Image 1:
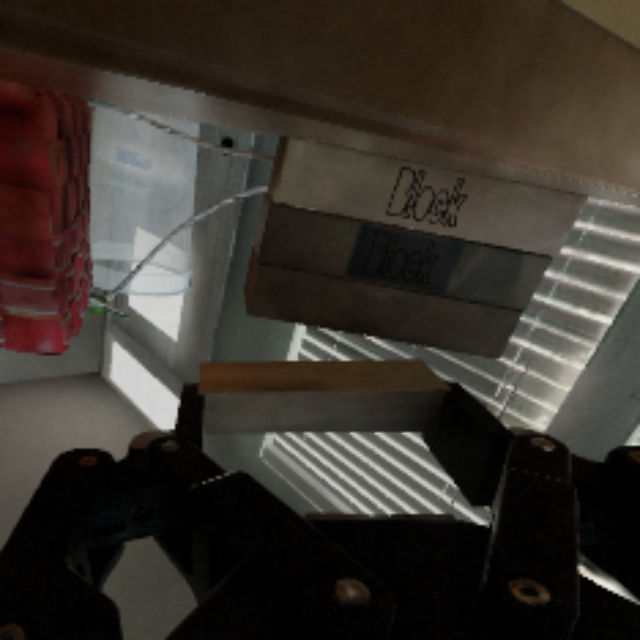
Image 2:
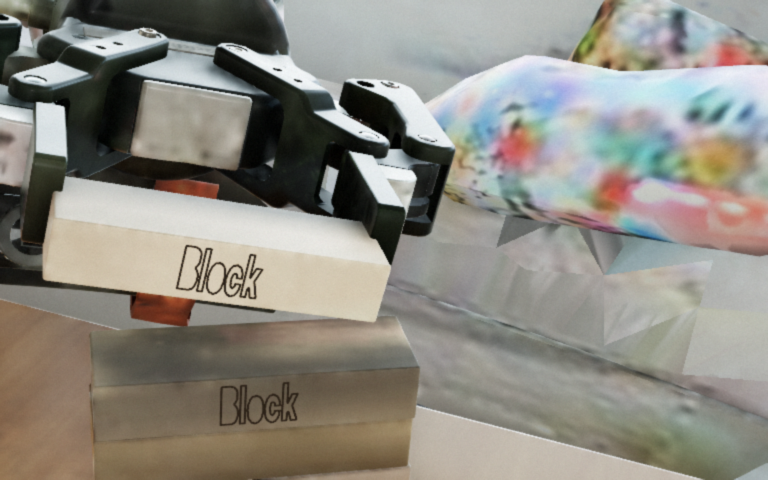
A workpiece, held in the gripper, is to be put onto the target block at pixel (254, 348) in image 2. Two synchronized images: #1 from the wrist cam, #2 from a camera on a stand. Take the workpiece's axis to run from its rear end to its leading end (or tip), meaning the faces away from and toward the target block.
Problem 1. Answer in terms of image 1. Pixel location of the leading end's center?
(316, 374)

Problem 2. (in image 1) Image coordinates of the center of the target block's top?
(364, 323)

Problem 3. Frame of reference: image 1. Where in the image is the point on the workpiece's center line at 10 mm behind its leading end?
(314, 402)

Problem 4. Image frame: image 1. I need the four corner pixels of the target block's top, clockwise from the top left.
(242, 290), (464, 330), (501, 361), (245, 315)

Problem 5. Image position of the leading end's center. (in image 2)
(209, 278)

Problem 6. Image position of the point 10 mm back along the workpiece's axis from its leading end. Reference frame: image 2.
(218, 239)

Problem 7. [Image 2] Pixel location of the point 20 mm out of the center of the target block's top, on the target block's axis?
(257, 273)

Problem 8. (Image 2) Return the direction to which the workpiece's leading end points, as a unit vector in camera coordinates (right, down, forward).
[-0.26, 0.89, 0.37]

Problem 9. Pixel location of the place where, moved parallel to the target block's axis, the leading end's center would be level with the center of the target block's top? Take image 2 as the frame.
(208, 344)

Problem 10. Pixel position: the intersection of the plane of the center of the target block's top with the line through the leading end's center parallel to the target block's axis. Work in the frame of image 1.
(333, 321)

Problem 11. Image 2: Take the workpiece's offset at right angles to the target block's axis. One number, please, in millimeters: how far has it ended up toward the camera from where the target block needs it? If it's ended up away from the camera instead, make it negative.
-1.7 mm

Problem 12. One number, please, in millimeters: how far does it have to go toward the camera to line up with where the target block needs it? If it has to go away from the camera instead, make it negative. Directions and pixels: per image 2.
+1.7 mm

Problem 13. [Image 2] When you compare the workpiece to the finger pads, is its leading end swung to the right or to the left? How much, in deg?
0 degrees

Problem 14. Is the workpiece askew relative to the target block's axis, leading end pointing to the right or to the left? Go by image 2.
left

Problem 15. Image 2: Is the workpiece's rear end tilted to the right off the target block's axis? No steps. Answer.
yes

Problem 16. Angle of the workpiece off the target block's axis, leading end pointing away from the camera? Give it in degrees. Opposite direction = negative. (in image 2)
-4

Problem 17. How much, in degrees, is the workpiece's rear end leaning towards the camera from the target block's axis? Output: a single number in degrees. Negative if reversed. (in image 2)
-4

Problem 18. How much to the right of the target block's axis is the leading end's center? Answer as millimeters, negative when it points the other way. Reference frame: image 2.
-10.8

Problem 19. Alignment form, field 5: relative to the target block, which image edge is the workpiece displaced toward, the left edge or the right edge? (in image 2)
Left edge

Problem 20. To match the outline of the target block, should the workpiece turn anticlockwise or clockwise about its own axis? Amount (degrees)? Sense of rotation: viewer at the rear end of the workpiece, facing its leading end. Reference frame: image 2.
0 degrees
